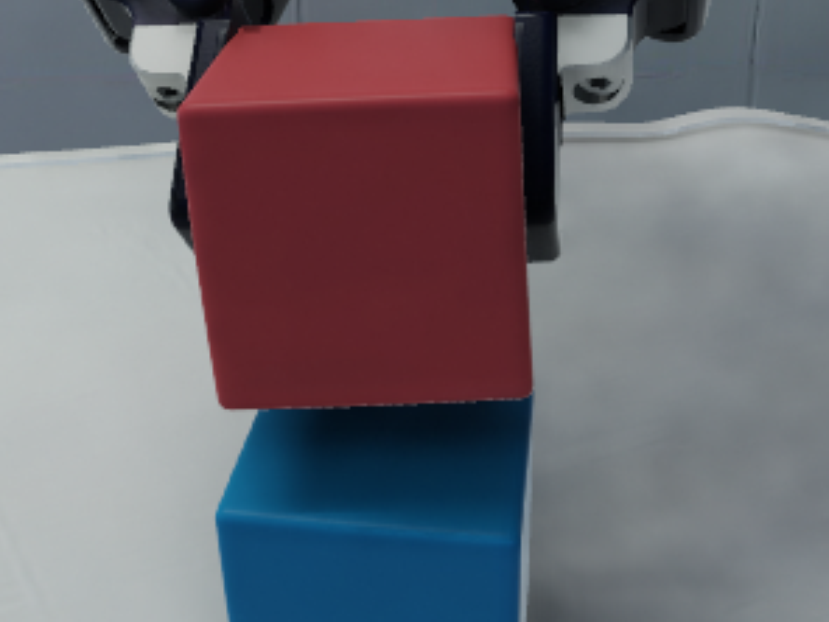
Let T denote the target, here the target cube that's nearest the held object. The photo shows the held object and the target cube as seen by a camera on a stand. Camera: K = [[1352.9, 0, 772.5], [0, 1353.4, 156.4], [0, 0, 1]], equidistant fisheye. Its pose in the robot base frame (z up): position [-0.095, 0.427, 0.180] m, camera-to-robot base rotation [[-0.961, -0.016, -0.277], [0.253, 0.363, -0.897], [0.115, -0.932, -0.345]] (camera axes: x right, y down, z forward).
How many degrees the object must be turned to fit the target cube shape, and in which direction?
5° clockwise
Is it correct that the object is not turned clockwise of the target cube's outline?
Yes
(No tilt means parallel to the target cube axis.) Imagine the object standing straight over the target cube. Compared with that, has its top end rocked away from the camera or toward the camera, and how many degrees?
Away from the camera, 2 degrees.
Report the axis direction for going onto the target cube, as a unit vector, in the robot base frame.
[0.00, 0.00, -1.00]
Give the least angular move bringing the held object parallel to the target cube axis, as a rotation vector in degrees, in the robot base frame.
[-2, -5, 0]
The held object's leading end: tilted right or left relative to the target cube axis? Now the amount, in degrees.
Right, 5°
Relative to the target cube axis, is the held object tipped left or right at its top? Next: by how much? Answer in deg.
Left, 5°
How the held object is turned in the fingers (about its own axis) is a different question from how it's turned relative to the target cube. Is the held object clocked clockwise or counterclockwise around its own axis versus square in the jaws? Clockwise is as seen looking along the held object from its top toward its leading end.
Counterclockwise
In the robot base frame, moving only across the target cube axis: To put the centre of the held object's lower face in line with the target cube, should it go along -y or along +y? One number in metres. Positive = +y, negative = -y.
0.0054
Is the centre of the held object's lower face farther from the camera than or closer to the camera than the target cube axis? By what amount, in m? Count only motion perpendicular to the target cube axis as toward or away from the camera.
Farther, 0.0054 m
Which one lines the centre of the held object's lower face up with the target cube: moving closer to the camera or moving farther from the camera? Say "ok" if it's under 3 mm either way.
Closer
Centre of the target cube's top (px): (385, 441)
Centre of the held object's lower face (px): (384, 338)
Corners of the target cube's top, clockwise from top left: (277, 358), (536, 378), (520, 539), (211, 512)
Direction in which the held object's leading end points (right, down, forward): [-0.02, 0.94, 0.33]
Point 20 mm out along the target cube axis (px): (383, 340)
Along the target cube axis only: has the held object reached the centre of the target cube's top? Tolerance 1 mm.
No
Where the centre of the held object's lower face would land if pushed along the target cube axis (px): (386, 424)
